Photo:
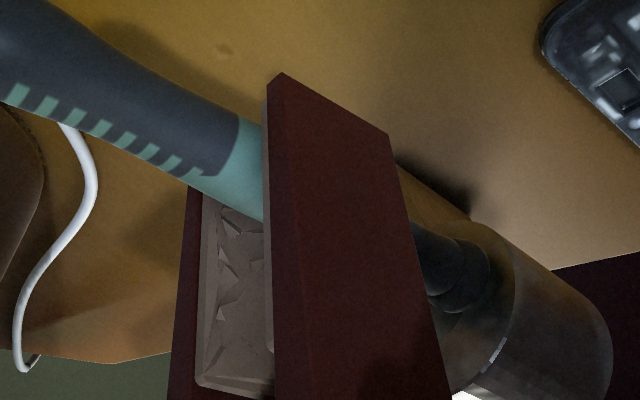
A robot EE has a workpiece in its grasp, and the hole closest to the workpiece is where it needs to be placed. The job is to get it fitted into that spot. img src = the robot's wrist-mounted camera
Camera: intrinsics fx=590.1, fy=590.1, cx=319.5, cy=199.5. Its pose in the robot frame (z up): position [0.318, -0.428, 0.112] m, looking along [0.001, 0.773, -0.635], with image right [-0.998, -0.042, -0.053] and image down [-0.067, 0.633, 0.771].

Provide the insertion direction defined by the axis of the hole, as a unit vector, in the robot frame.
[-0.77, 0.64, 0.00]
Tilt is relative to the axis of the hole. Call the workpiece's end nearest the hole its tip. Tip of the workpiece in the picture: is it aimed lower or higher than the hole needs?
higher
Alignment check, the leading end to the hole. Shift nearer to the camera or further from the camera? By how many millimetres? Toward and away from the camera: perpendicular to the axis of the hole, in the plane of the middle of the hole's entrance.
Further, 4 mm
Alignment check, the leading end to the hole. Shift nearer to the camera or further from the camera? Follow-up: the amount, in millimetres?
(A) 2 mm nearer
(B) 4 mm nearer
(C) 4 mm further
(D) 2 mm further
C
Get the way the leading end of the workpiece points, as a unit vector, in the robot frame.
[-0.76, 0.64, -0.08]
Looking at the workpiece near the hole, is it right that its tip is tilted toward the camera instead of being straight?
No
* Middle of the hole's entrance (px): [433, 304]
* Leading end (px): [464, 280]
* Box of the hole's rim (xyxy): [403, 268, 465, 343]
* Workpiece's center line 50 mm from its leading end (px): [269, 177]
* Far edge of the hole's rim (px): [410, 290]
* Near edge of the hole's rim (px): [458, 321]
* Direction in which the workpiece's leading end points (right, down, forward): [0.74, 0.39, 0.55]
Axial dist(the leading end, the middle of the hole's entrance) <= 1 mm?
Yes
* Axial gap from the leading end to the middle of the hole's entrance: 0 mm
